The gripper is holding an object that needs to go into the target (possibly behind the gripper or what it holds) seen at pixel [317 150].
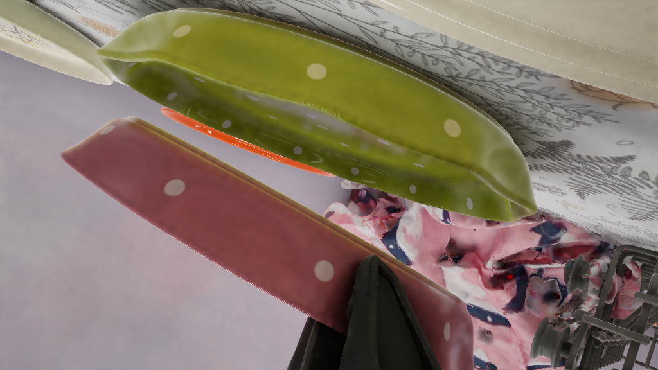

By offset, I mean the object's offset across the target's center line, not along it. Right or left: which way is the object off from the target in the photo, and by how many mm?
Right, 2 mm

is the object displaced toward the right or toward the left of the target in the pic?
toward the right

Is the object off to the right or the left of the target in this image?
The right

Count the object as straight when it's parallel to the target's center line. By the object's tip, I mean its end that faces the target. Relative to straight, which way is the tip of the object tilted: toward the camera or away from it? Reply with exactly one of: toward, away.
away

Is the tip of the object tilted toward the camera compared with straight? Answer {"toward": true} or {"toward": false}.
{"toward": false}

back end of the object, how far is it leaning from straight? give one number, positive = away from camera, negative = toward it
-2.6°

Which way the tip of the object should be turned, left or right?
It should be turned to the left.
